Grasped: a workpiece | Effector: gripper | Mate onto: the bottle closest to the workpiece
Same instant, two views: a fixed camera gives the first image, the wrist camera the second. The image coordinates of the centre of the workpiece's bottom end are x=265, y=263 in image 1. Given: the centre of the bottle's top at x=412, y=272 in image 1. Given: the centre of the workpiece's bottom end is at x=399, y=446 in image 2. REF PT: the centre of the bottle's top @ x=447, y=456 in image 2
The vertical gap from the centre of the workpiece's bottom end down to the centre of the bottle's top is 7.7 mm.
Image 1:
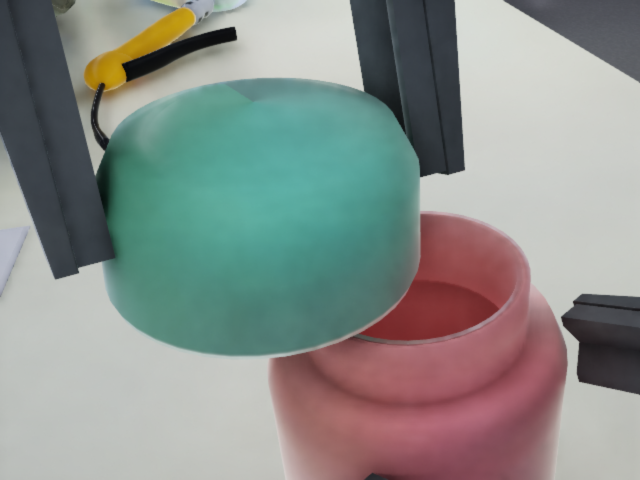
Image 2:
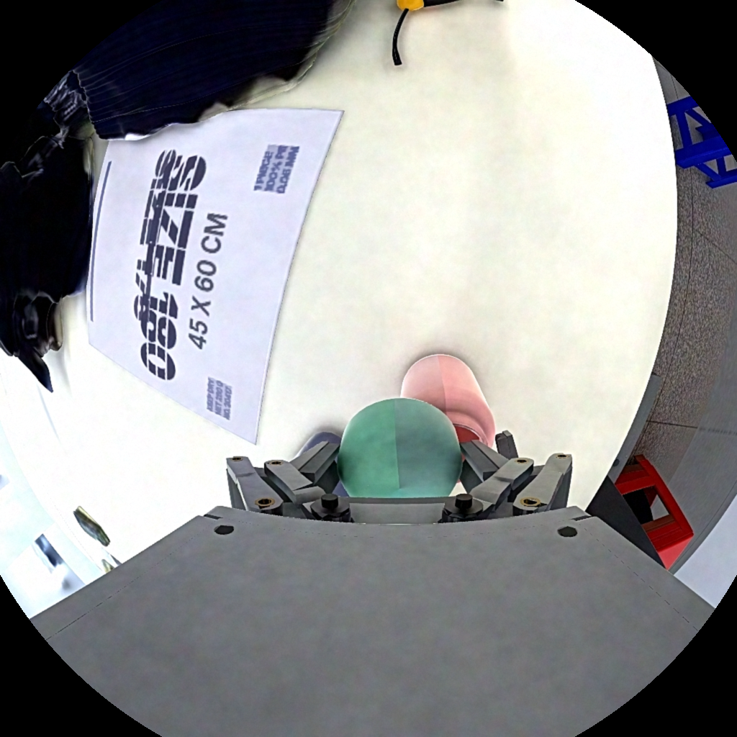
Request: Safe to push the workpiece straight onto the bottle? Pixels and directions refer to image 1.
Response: Not yet. Tilt the workpiece's tail end 3.9 deg left and 2.1 deg toward the camera, pivoting on its leading end. Shift the workpiece 34.9 mm right and 1.0 mm away from the camera. Then slide it straight on.
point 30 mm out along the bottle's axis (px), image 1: x=408, y=164
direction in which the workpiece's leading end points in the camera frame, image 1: [0.02, 0.85, 0.53]
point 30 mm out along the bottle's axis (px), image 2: x=450, y=485
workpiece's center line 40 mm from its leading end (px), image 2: x=399, y=487
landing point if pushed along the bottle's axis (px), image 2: x=400, y=439
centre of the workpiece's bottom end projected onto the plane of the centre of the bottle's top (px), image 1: x=269, y=288
